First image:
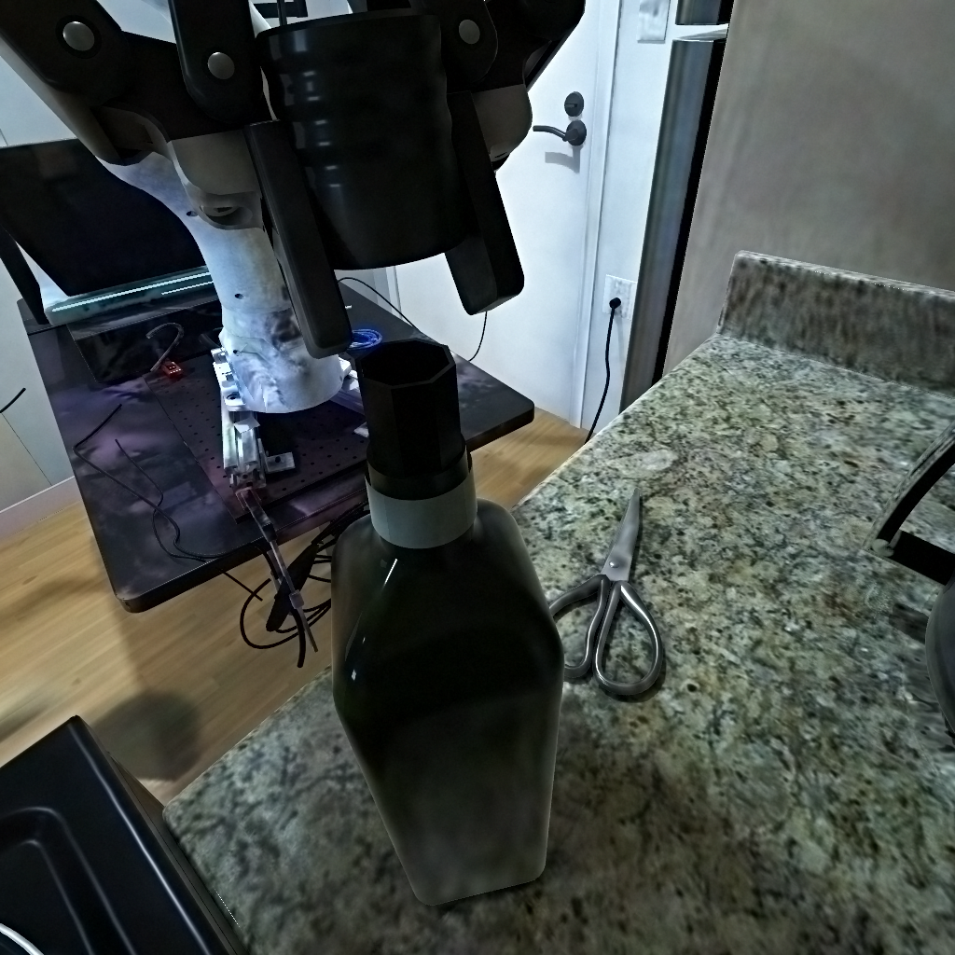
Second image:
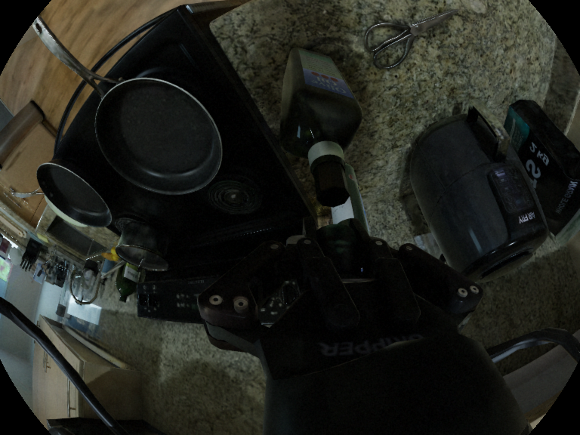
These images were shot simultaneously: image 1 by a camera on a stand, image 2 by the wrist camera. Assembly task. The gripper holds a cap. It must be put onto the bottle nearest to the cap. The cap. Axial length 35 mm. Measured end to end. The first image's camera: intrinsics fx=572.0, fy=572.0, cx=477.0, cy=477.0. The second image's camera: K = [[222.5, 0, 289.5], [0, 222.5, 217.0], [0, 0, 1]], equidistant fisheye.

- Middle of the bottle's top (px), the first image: (404, 361)
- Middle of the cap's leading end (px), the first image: (390, 246)
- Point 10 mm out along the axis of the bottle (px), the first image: (398, 323)
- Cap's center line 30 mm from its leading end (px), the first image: (353, 62)
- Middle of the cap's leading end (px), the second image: (333, 237)
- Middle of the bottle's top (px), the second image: (333, 197)
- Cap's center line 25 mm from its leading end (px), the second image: (337, 269)
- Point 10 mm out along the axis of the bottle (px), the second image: (334, 208)
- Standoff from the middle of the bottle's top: 30 mm
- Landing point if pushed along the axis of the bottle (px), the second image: (329, 203)
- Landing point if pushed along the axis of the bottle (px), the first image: (407, 377)
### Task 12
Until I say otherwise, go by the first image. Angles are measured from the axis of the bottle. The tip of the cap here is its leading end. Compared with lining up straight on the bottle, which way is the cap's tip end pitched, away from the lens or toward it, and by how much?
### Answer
Toward the lens, 5°
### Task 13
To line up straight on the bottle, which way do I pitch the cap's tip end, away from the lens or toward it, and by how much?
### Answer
Away from the lens, 5°
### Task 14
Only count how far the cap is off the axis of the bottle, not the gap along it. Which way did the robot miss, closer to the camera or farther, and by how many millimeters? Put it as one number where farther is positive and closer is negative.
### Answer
-8 mm
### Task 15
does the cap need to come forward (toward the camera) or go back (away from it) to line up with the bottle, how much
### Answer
back, 8 mm
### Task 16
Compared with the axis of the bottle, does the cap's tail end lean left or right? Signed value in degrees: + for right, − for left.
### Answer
-4
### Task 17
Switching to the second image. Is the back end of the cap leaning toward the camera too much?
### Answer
Yes
